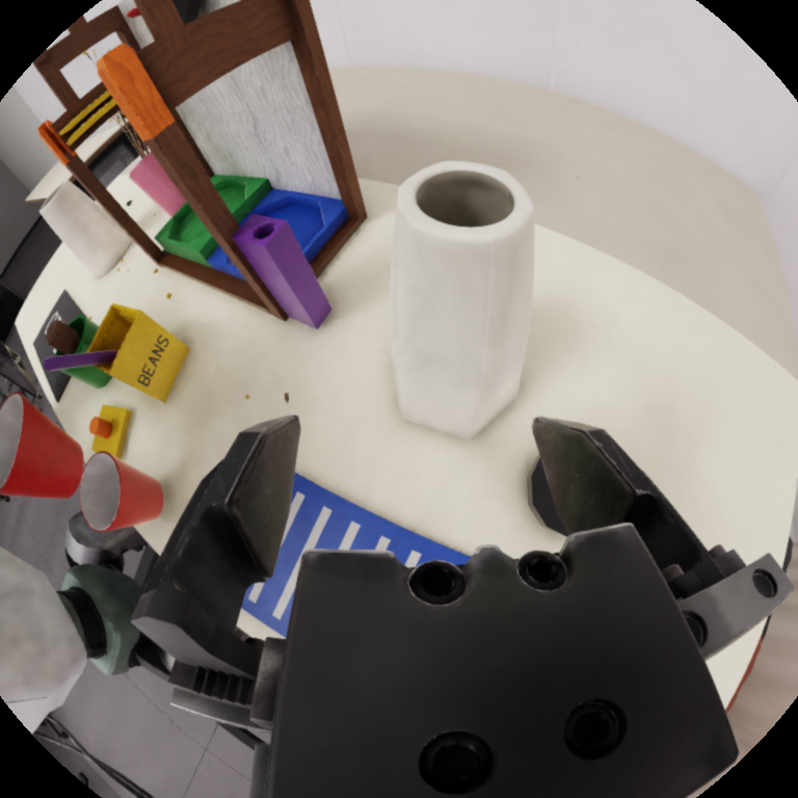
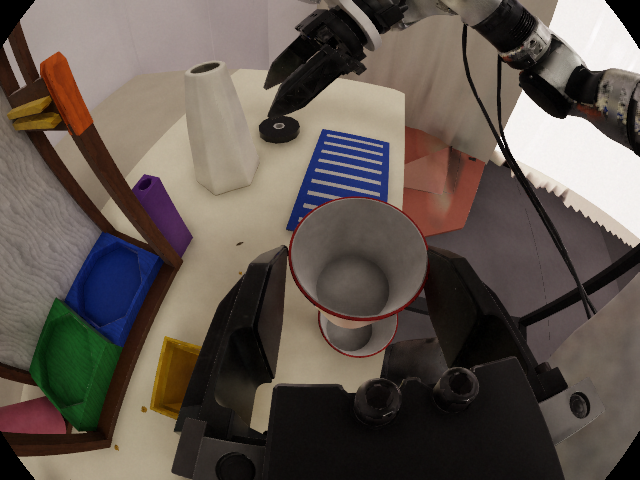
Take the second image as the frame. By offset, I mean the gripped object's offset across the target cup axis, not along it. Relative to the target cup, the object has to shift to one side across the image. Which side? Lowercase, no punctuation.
right
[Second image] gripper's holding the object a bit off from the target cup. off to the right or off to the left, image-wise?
to the left
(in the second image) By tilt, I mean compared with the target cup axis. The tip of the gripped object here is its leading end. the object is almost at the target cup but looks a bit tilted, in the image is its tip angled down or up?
its tip is angled down.
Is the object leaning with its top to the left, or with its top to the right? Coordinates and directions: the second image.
Top to the left
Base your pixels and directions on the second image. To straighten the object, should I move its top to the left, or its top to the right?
Top to the right
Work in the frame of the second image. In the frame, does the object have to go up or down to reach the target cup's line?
It has to go down in the frame.
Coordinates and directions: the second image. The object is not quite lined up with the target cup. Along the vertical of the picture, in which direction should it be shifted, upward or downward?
Downward
